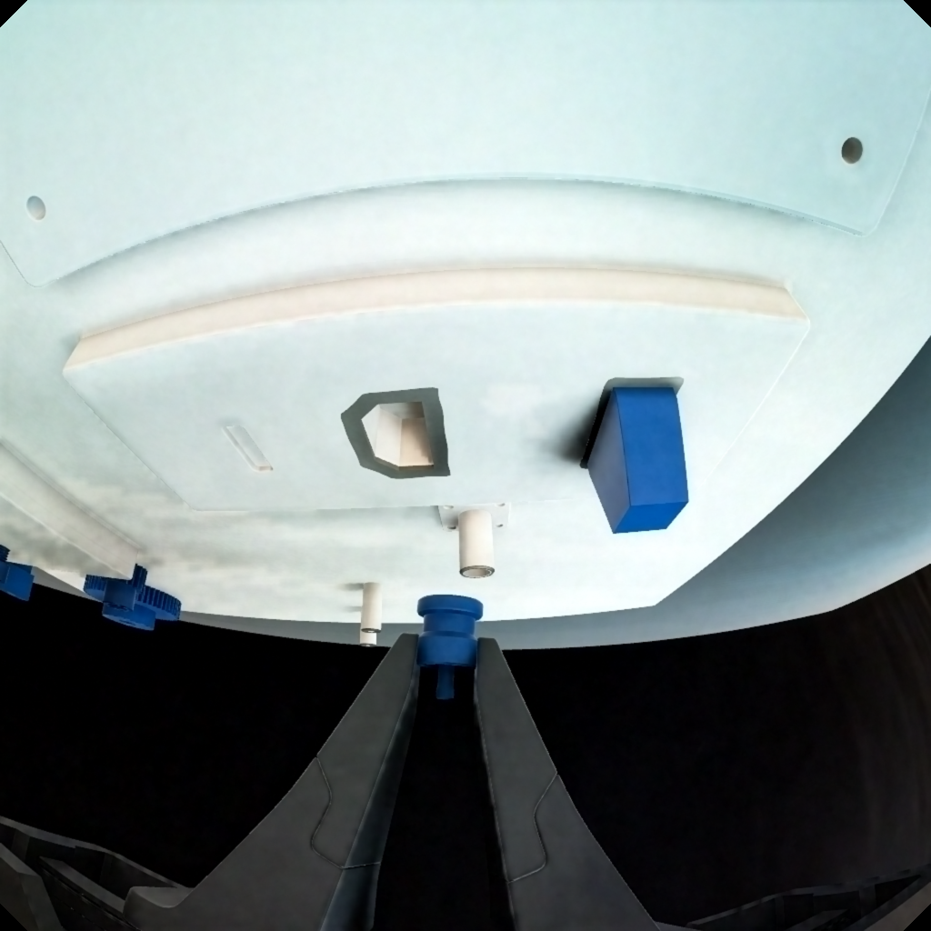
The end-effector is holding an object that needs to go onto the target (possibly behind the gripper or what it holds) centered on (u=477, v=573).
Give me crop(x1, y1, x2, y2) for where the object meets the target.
crop(330, 520, 570, 760)
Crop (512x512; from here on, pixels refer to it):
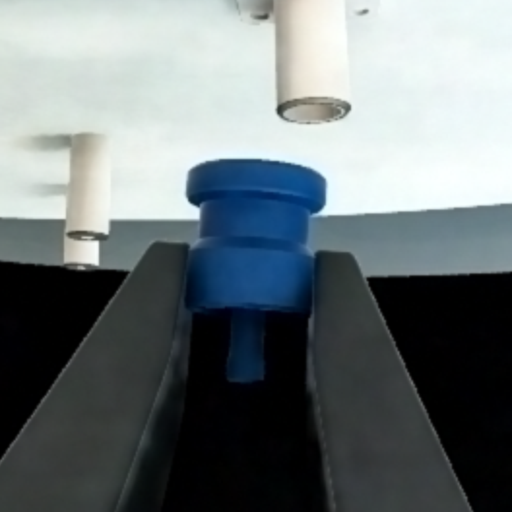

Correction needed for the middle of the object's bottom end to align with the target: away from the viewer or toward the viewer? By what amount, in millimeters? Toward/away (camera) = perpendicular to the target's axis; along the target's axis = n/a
4.1 mm away

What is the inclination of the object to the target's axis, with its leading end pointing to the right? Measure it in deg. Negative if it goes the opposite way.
+4

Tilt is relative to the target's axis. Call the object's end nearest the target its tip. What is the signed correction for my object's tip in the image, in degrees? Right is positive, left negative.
-4°

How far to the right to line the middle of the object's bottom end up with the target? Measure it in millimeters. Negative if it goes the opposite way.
+6.3

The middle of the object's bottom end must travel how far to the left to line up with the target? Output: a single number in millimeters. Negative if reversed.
-6.3
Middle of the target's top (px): (313, 113)
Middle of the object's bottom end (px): (257, 174)
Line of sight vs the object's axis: 76°
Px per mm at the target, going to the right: 8.9
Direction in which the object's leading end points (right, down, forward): [0.05, -0.85, 0.53]
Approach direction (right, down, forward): [-0.03, -0.85, 0.53]

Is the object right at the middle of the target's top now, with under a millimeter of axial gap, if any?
No
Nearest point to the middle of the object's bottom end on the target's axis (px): (316, 182)
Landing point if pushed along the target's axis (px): (255, 103)
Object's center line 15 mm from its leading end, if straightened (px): (260, 315)
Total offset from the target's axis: 7.5 mm
